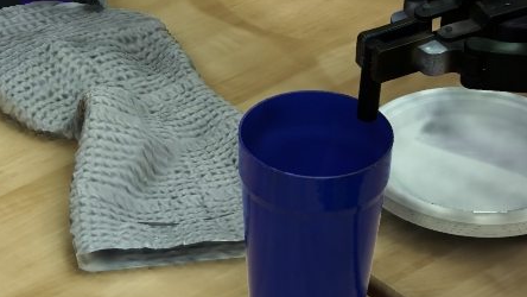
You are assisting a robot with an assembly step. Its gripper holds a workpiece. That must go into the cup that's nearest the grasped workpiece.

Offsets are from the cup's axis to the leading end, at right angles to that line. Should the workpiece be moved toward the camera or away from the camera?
toward the camera
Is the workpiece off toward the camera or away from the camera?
away from the camera
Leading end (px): (367, 116)
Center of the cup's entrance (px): (315, 132)
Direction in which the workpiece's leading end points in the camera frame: [-0.02, 0.79, 0.61]
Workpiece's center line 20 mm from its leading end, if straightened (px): (369, 86)
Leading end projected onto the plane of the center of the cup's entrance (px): (366, 117)
